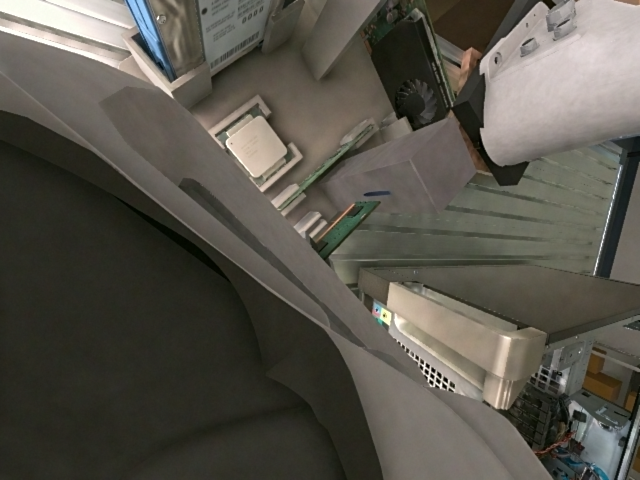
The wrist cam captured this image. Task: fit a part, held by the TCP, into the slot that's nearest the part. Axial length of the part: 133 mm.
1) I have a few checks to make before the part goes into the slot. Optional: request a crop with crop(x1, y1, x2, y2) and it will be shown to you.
crop(310, 160, 440, 290)
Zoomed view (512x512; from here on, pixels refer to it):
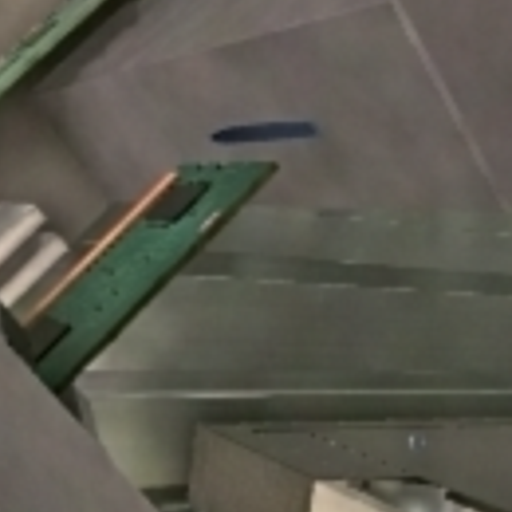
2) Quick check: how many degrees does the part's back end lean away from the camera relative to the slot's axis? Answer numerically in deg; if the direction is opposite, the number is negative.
1
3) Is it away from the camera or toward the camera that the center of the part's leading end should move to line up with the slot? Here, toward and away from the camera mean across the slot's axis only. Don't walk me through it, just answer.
Away
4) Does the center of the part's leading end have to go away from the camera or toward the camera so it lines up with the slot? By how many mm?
Away, 8 mm
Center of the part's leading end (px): (225,165)
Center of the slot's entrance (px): (257,132)
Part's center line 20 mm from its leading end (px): (153,238)
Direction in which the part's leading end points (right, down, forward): [0.69, -0.70, 0.18]
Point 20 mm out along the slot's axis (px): (190,200)
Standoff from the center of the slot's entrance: 14 mm
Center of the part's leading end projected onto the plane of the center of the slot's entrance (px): (272,117)
